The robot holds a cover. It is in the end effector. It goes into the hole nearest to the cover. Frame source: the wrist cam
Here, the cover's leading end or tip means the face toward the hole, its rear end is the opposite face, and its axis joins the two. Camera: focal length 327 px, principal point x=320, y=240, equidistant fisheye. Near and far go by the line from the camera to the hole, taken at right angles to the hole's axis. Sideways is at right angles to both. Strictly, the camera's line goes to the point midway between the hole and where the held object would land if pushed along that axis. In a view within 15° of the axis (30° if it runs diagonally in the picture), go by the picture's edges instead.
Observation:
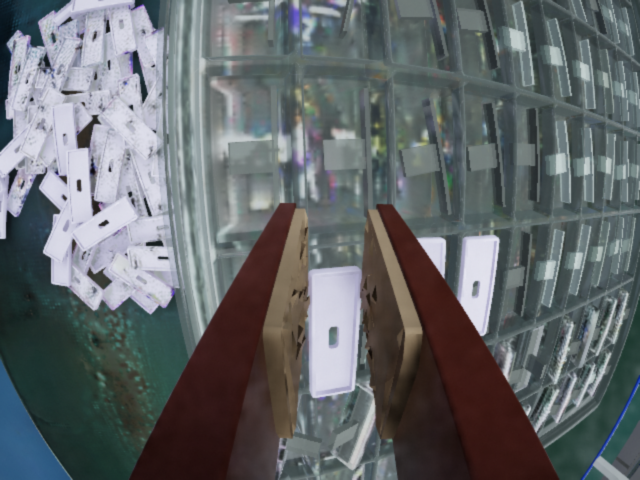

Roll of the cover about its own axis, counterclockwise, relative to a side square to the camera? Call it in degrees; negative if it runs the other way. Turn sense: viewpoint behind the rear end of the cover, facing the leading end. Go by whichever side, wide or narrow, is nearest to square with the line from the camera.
-25
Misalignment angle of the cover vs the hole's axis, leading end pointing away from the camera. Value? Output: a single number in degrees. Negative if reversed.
-1
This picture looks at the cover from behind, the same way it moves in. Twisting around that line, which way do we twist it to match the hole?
Counterclockwise.
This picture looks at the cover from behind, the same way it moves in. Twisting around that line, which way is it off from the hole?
Clockwise.
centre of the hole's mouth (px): x=351, y=319
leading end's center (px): x=331, y=334
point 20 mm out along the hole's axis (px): x=382, y=359
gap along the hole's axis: 4.8 mm
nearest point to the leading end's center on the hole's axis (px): x=357, y=327
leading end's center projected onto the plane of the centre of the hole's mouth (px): x=326, y=325
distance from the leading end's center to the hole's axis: 6.9 mm
